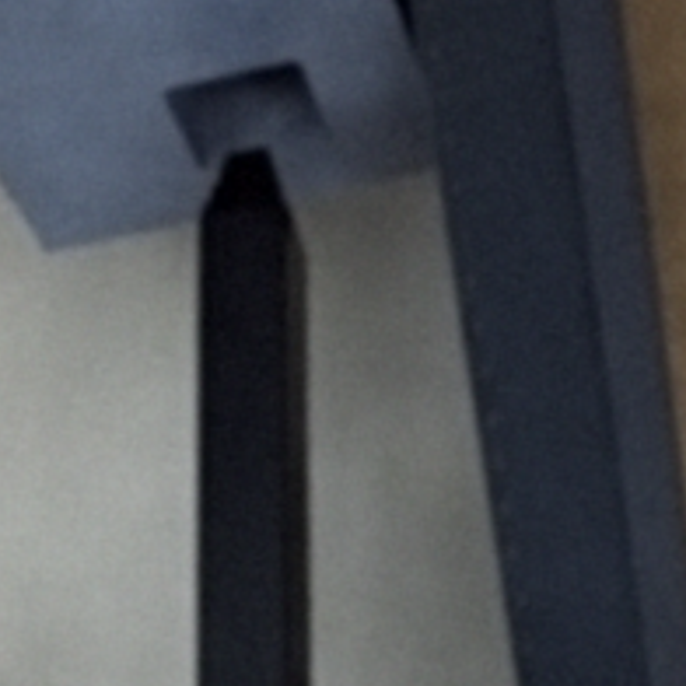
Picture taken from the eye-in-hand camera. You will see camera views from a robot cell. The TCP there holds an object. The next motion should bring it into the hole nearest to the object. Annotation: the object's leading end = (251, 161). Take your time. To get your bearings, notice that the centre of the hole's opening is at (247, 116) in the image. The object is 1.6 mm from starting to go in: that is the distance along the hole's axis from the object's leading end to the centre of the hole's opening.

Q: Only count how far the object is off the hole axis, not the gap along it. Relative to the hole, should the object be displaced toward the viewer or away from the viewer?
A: Toward the viewer
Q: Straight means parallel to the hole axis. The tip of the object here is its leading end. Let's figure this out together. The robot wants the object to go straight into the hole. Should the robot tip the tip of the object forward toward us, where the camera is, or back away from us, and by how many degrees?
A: Forward toward us, 6 degrees.
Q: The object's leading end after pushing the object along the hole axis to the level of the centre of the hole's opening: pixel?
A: (249, 138)
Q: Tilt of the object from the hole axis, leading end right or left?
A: Right
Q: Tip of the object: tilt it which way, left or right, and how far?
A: 4° to the left
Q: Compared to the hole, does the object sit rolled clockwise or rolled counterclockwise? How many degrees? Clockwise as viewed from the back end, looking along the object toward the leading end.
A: 1° counterclockwise
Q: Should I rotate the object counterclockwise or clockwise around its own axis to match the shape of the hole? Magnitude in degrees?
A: 1° clockwise
